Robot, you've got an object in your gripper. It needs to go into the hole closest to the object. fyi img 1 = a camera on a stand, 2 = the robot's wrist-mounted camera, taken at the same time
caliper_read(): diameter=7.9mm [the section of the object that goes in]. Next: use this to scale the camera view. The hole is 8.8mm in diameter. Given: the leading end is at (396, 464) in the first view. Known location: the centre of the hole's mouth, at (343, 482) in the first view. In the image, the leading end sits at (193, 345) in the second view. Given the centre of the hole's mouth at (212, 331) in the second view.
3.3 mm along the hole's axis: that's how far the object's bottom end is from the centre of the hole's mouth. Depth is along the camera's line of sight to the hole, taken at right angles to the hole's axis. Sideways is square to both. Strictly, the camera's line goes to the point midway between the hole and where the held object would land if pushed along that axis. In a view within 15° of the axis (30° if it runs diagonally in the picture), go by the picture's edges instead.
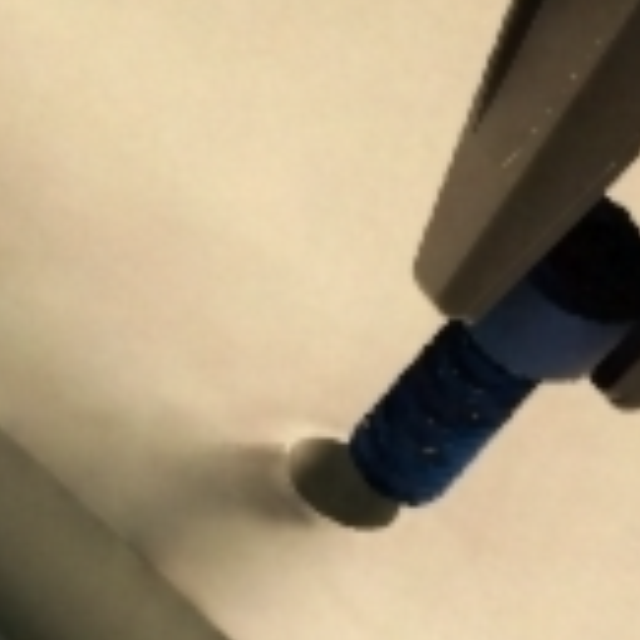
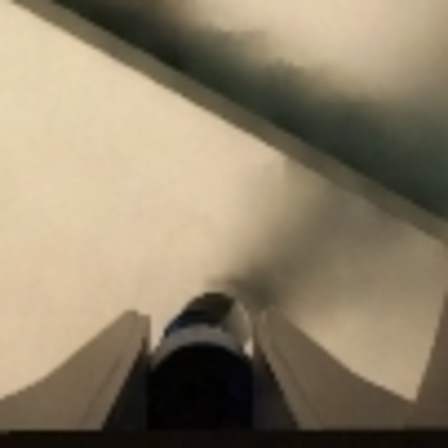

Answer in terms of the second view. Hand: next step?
Swing the object's rear end 10° away from the camera, pivoting on its leading end. Move the object 0.003 m right. Then slide it straight in.
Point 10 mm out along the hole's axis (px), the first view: (406, 388)
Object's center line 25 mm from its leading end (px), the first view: (563, 271)
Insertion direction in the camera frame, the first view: [-0.43, 0.66, 0.61]
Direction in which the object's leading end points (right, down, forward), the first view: [-0.44, 0.53, 0.73]
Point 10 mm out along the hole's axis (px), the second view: (219, 367)
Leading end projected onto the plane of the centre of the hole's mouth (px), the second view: (191, 334)
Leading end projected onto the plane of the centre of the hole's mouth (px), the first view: (375, 495)
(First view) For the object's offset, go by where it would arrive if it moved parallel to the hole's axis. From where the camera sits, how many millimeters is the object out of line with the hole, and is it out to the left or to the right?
2 mm, to the right
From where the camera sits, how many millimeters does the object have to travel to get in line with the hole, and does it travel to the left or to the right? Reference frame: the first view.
2 mm, to the left
